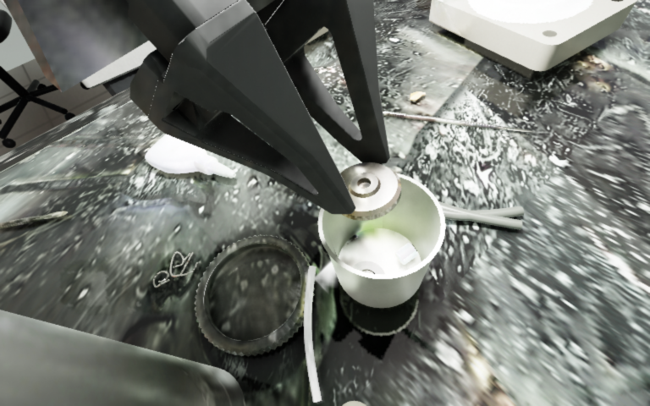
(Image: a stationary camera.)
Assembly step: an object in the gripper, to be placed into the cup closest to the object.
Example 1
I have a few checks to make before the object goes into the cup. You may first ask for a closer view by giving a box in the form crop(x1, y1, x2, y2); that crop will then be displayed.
crop(230, 126, 510, 406)
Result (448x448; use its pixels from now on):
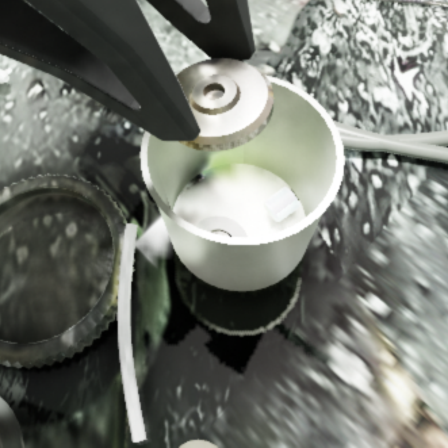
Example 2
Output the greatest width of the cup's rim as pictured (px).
190 px
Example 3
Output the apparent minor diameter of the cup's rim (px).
159 px
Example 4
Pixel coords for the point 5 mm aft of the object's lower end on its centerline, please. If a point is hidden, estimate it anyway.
(214, 96)
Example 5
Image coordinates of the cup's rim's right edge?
(336, 148)
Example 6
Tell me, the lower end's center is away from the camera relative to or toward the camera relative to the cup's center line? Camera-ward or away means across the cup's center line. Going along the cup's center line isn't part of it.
Away
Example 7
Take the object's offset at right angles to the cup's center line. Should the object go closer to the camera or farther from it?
Closer
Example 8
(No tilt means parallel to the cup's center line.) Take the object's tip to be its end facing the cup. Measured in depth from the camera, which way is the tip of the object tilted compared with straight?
Toward the camera
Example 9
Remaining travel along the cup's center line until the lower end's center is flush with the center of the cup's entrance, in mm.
16.1 mm
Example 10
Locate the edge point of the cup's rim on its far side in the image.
(236, 77)
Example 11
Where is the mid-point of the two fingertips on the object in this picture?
(211, 96)
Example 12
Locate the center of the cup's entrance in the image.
(238, 148)
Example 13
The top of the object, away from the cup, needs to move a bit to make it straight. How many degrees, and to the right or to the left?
4.7° to the right
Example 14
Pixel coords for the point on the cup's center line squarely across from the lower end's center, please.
(239, 117)
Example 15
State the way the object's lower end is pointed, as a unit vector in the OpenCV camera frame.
[0.21, 0.61, 0.76]
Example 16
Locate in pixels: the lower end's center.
(216, 107)
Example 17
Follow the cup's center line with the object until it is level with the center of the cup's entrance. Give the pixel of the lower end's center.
(218, 138)
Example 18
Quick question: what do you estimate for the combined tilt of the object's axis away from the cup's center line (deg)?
5.7°
